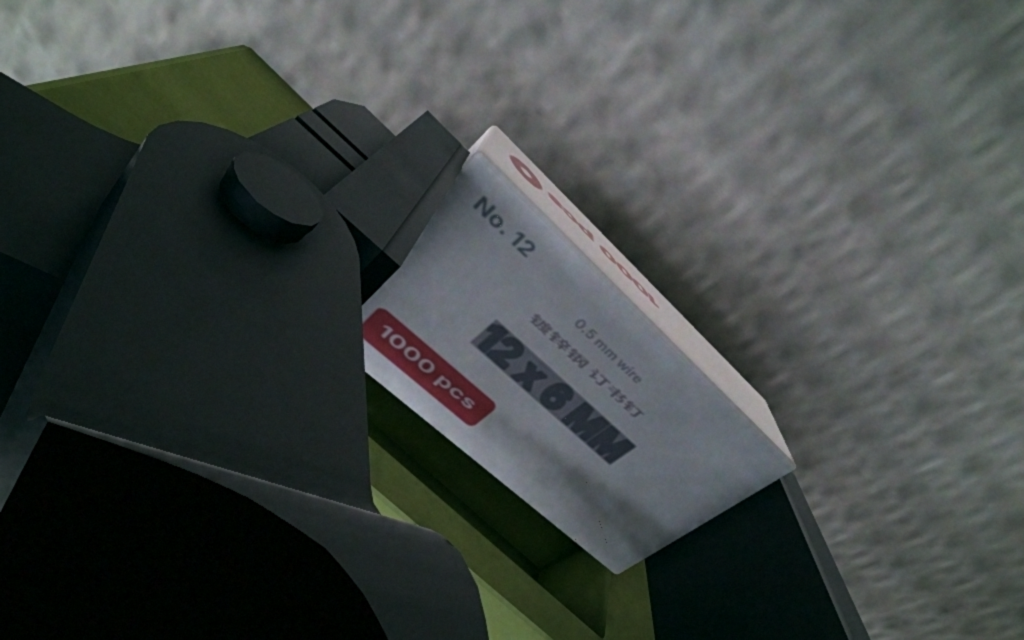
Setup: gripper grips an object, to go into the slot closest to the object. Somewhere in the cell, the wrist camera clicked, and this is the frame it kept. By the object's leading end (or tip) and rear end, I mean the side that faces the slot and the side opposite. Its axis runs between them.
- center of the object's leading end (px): (483, 428)
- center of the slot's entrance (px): (469, 453)
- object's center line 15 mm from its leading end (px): (560, 367)
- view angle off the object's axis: 59.5°
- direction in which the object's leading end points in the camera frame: [-0.70, 0.61, 0.38]
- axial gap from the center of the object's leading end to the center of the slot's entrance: 3.9 mm
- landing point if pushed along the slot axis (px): (465, 441)
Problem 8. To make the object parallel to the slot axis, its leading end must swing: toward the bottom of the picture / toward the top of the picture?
up
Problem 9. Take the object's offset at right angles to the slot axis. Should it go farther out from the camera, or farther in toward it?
Farther in toward the camera, 0.7 mm.
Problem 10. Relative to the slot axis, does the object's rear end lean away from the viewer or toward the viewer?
away
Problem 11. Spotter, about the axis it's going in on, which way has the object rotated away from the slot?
Counterclockwise
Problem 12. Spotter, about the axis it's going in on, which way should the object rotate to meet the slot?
Clockwise
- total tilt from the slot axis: 6.9°
